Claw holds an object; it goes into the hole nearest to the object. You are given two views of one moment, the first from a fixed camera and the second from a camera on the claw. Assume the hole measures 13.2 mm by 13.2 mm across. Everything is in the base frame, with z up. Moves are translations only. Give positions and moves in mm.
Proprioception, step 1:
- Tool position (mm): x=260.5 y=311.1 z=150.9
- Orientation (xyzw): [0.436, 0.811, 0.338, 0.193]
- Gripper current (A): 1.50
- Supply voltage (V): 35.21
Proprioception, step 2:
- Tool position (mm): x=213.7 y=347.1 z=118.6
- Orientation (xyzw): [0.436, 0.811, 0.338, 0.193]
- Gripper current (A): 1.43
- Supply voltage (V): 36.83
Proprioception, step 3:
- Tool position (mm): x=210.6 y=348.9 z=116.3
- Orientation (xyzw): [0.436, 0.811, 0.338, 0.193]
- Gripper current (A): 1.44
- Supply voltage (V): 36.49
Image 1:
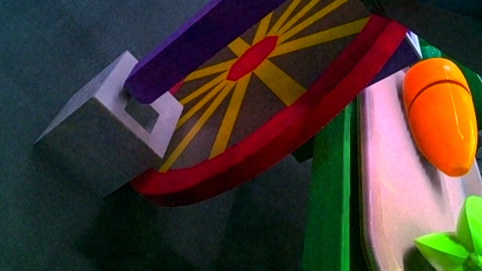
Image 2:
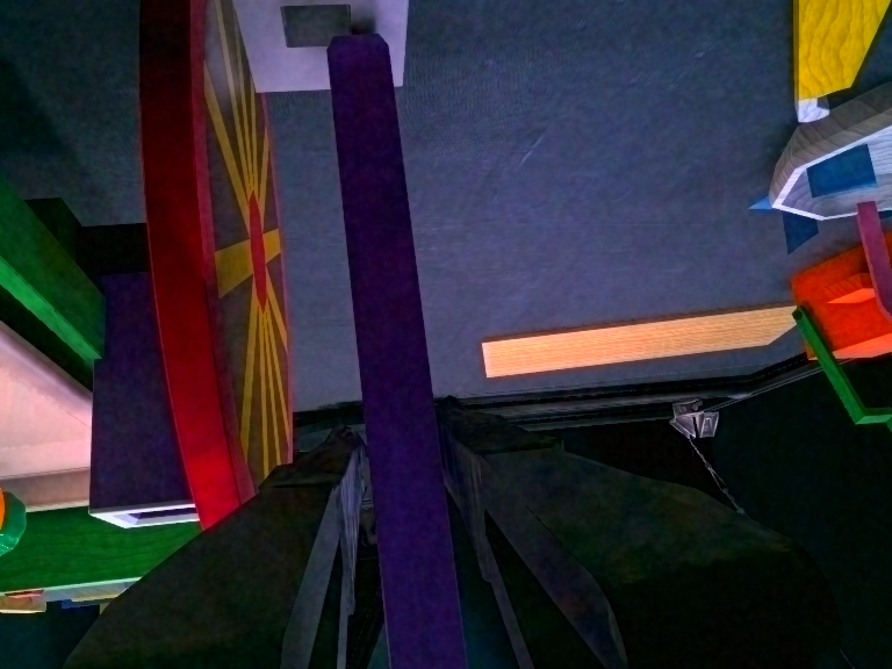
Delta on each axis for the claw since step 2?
x=-3.1 y=1.8 z=-2.3
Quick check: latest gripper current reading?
1.44 A
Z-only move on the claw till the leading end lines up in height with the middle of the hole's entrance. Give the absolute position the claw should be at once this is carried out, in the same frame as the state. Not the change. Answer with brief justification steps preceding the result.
Now at x=210.6 y=348.9 z=116.3
Move by x=0.0 y=0.0 z=-2.9
x: 210.6 + 0.0 = 210.6
y: 348.9 + 0.0 = 348.9
z: 116.3 - 2.9 = 113.4
=> x=210.6 y=348.9 z=113.4
